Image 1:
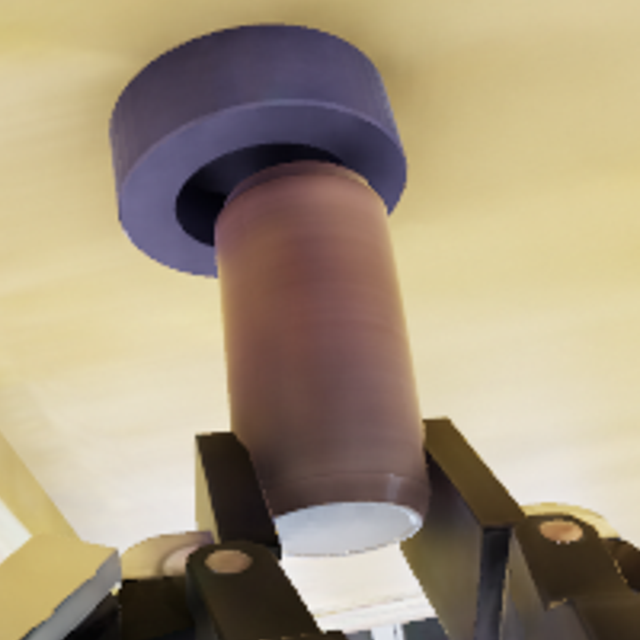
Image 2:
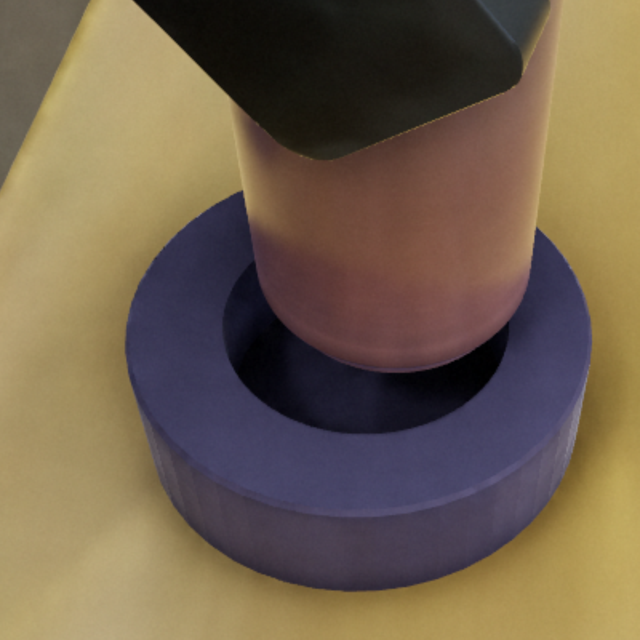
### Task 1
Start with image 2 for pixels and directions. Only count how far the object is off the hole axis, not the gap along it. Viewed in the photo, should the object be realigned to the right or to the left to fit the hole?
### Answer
Left
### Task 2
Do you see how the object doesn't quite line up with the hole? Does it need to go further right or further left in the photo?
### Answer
It needs to go further left.
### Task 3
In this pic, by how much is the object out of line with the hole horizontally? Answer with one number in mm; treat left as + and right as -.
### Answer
-2.8 mm
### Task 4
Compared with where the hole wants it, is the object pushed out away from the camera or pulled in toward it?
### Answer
Pushed out
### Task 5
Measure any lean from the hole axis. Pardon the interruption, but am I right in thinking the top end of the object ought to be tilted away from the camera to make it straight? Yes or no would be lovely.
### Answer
Yes
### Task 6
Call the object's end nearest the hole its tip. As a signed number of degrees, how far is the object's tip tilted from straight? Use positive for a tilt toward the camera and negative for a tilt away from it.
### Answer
-4°
